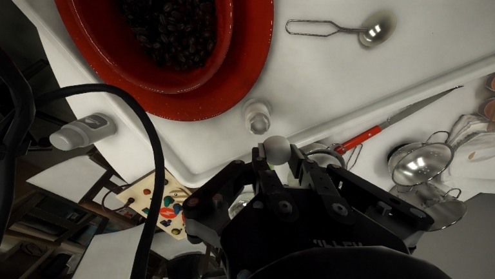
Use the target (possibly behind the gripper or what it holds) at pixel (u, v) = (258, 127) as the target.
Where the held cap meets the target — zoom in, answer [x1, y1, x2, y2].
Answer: [220, 90, 320, 190]
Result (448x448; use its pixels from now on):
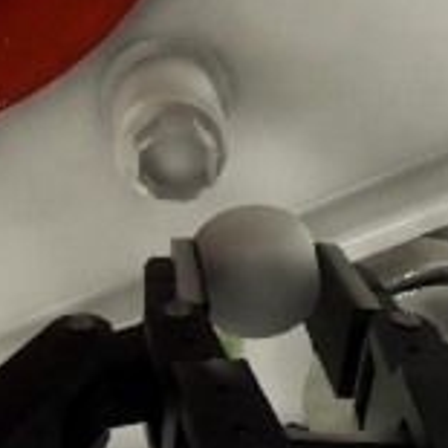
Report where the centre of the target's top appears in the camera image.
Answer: (175, 167)
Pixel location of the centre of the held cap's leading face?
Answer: (250, 257)
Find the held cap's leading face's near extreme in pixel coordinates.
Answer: (238, 206)
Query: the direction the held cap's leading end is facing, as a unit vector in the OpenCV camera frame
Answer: [0.03, -0.56, 0.83]
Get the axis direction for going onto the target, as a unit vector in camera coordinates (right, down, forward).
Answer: [0.00, -0.46, 0.89]
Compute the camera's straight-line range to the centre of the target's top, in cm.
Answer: 19.4 cm
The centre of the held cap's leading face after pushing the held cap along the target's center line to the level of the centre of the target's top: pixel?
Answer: (231, 200)
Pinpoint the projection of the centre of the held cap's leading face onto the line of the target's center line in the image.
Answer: (184, 219)
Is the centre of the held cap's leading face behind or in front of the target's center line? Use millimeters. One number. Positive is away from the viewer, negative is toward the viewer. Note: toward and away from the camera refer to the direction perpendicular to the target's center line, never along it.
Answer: +15.4
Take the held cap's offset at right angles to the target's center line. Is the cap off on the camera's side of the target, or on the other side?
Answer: the other side
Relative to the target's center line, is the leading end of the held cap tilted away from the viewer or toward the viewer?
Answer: Toward
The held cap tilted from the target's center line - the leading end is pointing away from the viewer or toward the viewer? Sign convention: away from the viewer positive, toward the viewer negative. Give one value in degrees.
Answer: -6
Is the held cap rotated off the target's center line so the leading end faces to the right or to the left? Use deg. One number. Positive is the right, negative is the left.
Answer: +4
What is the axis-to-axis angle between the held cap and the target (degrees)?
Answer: 7 deg
